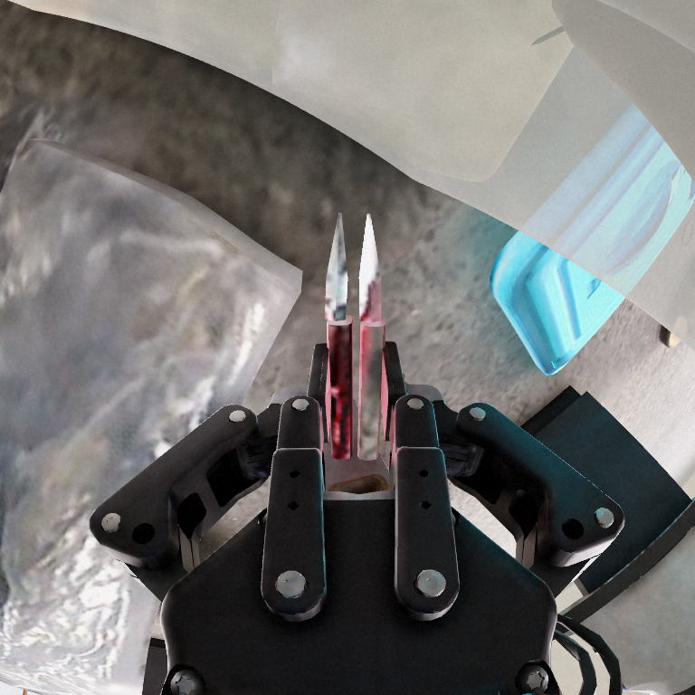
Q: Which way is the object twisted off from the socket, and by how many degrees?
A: Clockwise, 18°

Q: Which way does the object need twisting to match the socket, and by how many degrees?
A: Counterclockwise, 18°

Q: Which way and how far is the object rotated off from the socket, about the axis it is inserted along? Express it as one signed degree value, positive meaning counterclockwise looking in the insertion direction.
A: -18°

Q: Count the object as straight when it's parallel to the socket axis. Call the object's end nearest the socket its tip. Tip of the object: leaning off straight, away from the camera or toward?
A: Toward

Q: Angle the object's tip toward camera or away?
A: away

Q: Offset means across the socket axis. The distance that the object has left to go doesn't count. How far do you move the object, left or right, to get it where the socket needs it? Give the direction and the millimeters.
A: 2.8 mm right

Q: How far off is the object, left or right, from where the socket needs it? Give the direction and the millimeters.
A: 2.8 mm left

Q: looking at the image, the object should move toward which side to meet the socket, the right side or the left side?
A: the right side

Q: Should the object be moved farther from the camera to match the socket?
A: No

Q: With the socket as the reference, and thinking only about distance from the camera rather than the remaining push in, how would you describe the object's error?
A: Further from the camera than the target

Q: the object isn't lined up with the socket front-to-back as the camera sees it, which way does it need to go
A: forward, toward the camera
